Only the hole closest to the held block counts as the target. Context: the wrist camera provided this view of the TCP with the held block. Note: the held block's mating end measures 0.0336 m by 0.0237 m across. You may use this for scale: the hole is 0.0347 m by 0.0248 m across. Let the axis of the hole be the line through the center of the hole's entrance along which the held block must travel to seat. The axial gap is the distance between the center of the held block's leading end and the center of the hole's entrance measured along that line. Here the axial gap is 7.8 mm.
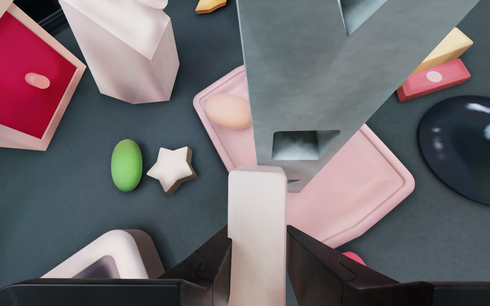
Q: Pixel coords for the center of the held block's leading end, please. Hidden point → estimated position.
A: (259, 167)

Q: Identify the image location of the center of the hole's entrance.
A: (300, 147)

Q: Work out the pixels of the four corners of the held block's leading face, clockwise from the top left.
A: (227, 169), (241, 163), (282, 165), (285, 172)

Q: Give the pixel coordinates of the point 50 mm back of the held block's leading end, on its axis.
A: (257, 272)

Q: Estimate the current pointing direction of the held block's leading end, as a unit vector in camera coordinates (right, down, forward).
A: [0.02, -1.00, -0.02]

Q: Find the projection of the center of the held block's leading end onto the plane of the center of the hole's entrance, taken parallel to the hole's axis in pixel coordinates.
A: (259, 151)

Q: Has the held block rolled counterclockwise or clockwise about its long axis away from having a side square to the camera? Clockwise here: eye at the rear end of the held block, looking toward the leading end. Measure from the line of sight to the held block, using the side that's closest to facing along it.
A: Counterclockwise

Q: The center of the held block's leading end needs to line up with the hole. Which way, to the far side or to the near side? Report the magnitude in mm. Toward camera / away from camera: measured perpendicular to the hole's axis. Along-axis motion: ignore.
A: Near side, 3.4 mm

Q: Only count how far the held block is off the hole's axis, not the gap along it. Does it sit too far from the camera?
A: Yes.

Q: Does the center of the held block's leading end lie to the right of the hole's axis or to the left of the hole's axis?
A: Left

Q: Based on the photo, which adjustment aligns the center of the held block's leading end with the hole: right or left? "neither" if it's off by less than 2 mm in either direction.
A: Right

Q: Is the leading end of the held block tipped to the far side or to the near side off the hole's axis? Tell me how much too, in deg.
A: Near side, 22 deg

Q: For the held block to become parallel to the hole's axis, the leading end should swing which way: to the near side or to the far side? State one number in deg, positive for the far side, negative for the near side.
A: 22

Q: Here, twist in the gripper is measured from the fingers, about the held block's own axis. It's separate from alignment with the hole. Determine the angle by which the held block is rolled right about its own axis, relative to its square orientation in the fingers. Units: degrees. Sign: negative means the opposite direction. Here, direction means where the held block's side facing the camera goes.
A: -10

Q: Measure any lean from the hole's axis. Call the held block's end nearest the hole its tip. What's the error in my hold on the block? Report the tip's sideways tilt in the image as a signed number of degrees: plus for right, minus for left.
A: 3°

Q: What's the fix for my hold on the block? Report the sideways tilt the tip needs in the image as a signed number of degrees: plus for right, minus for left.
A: -3°
